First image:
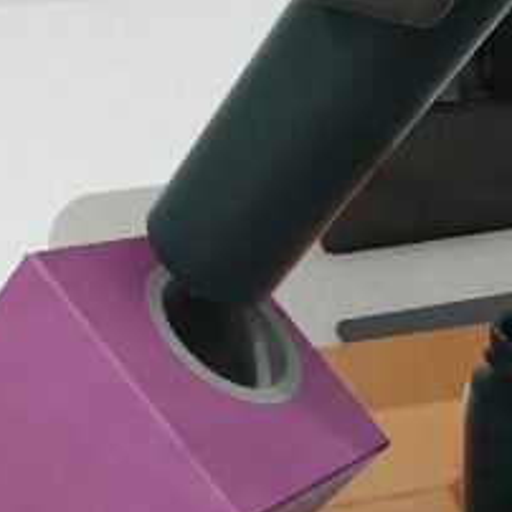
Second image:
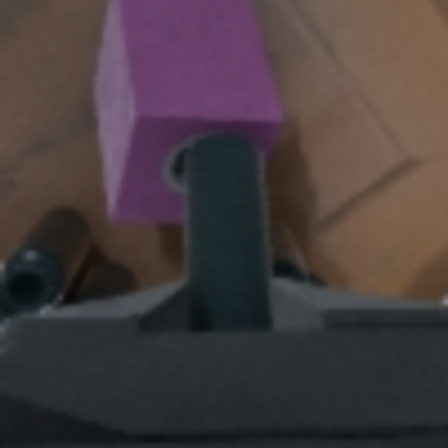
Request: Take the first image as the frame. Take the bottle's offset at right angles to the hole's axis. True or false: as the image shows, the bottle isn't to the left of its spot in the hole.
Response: False
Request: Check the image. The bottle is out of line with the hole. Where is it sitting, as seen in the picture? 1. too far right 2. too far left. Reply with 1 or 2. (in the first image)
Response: 2
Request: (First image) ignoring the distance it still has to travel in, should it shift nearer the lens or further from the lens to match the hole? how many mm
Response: nearer the lens, 3 mm
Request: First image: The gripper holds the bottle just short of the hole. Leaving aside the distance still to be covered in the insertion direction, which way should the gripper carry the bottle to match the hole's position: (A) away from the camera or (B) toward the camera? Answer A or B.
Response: B
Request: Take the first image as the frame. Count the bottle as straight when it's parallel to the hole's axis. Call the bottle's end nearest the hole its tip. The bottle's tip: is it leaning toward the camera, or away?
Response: away
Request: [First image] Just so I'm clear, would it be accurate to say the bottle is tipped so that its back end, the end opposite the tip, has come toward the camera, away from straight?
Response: Yes
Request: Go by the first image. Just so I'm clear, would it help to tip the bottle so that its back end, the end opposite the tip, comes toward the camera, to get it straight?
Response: No
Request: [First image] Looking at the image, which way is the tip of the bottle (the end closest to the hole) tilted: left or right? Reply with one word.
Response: right
